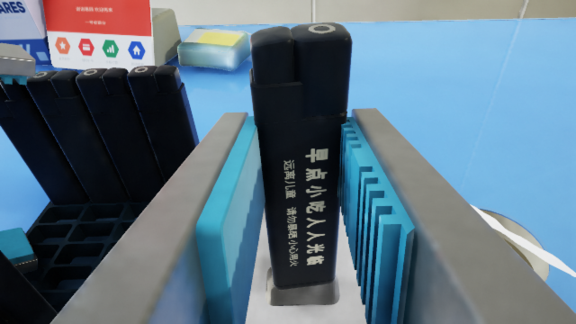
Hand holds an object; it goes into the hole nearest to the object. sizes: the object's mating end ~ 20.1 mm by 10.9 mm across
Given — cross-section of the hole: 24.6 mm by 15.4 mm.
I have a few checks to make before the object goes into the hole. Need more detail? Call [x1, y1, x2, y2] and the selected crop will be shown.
[160, 54, 430, 324]
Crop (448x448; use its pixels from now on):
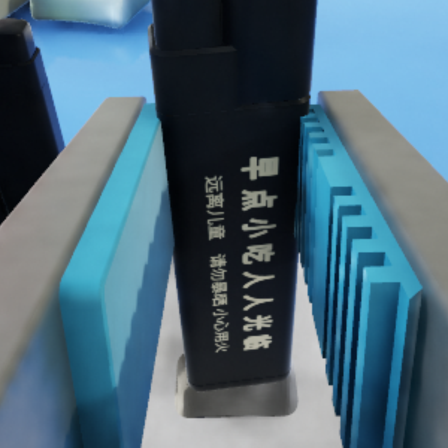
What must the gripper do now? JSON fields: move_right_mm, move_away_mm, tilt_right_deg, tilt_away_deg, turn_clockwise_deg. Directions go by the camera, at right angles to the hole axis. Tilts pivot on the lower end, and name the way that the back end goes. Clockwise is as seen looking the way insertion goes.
{"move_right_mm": -0.4, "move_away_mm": -0.1, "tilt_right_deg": -1, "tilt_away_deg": -1, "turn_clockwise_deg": 7}
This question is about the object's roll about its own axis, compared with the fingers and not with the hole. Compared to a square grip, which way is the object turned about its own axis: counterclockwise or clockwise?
Counterclockwise
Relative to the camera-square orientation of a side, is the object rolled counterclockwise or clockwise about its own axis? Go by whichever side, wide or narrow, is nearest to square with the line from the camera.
Counterclockwise
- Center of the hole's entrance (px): (235, 381)
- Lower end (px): (237, 364)
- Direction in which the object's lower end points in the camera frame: [0.04, 0.79, 0.61]
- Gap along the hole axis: 6 mm
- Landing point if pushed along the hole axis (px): (237, 381)
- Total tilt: 1°
